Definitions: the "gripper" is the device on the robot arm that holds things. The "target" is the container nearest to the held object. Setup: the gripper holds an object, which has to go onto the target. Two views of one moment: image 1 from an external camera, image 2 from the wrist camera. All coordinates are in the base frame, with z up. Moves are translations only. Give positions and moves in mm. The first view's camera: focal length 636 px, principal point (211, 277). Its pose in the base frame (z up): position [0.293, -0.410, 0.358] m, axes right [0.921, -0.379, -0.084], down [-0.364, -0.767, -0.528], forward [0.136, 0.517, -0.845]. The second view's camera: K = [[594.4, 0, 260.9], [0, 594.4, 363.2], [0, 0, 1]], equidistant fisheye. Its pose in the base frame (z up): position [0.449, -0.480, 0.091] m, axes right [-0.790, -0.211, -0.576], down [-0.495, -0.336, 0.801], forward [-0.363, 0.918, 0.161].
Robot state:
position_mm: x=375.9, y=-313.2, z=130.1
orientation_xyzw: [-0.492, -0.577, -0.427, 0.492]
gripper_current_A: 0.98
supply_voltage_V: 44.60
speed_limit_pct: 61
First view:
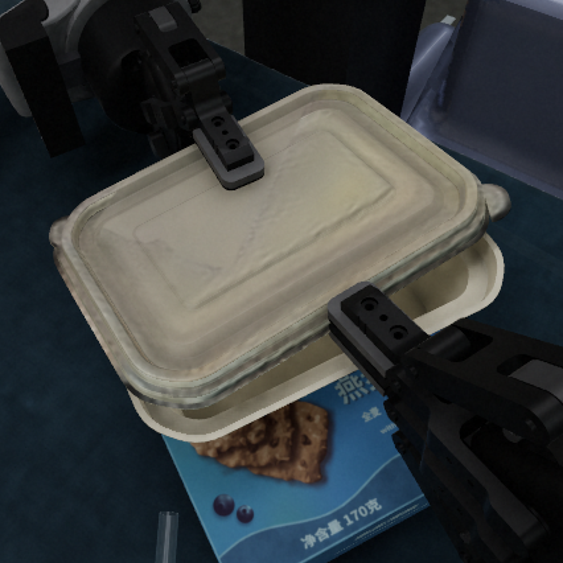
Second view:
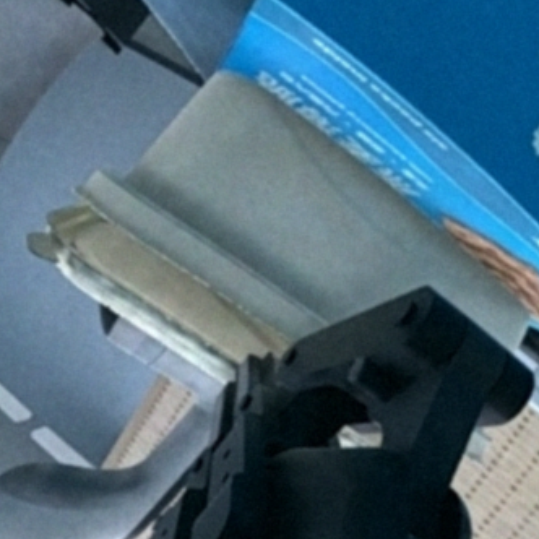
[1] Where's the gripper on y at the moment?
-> -313.2 mm

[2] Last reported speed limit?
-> 61%
